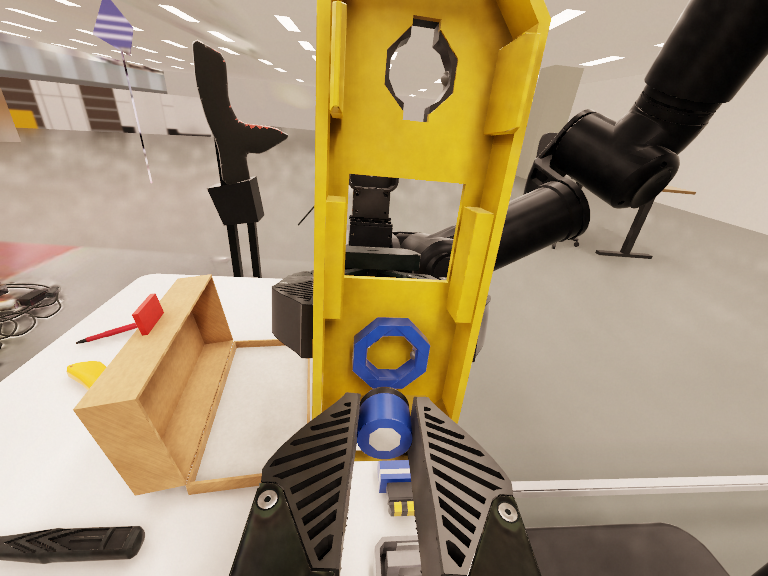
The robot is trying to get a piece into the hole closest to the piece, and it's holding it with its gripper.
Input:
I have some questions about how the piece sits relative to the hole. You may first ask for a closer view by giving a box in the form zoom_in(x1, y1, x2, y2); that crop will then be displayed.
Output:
zoom_in(320, 240, 500, 420)
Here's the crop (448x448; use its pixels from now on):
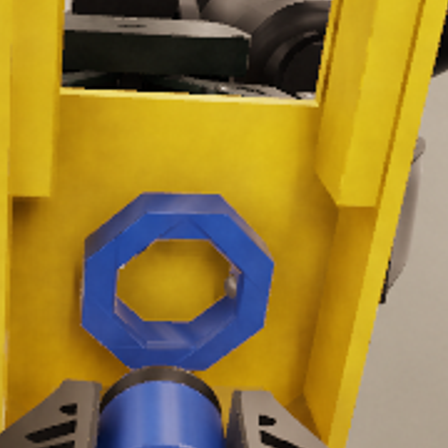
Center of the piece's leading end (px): (159, 407)
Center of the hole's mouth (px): (177, 296)
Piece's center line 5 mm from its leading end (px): (159, 428)
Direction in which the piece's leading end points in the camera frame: [-0.02, -0.39, 0.92]
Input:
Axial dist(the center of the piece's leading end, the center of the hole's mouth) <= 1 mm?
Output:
No
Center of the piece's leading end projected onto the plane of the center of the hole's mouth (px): (150, 350)
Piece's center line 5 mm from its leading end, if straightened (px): (162, 428)
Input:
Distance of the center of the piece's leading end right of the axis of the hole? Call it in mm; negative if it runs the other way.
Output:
-7.1
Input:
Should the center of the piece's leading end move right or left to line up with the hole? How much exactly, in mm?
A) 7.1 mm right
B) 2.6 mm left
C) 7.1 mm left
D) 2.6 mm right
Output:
A
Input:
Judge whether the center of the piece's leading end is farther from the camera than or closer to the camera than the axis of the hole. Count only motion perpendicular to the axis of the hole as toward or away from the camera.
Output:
Farther
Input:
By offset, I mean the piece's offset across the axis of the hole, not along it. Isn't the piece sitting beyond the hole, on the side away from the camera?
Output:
Yes
